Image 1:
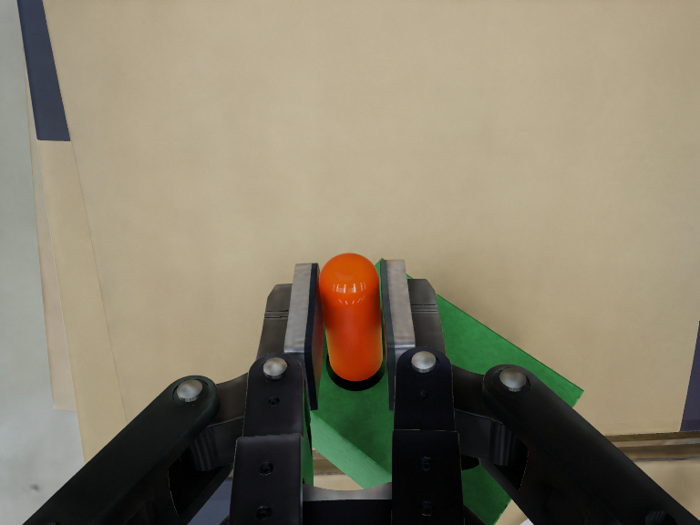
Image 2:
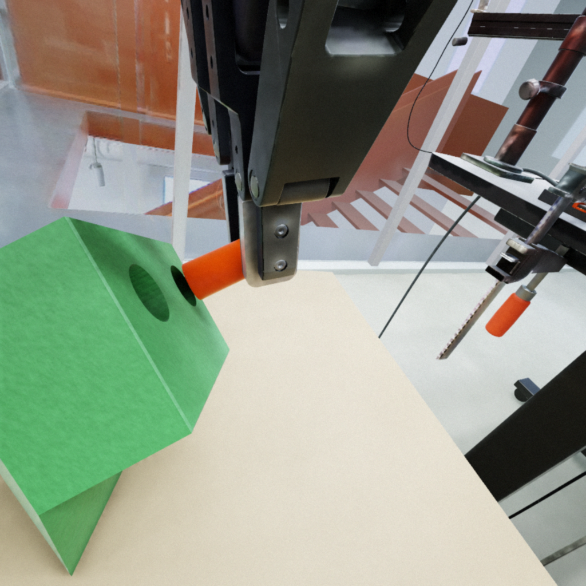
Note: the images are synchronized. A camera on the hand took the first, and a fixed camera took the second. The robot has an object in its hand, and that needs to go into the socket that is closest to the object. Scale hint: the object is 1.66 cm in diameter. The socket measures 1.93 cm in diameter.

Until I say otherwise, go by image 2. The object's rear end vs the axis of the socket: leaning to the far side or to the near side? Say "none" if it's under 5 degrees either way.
none

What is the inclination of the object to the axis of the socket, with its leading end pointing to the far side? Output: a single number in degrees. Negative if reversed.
-3

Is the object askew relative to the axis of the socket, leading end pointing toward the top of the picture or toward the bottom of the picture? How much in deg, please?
up, 2 degrees

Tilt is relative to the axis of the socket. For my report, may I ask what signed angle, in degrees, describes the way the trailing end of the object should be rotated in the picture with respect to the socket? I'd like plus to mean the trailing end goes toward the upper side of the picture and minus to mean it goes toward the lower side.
+2°
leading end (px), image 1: (356, 357)
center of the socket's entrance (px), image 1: (356, 362)
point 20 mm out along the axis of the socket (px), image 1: (354, 334)
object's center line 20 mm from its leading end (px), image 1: (352, 324)
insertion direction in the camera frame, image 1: [0.03, 0.53, 0.85]
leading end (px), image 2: (191, 282)
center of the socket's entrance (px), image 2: (184, 286)
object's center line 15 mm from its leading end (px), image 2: (223, 267)
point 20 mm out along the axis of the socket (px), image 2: (226, 264)
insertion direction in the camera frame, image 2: [-0.88, 0.46, -0.04]
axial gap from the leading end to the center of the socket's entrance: 3.2 mm
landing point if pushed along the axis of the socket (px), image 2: (184, 286)
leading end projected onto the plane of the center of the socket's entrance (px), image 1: (356, 361)
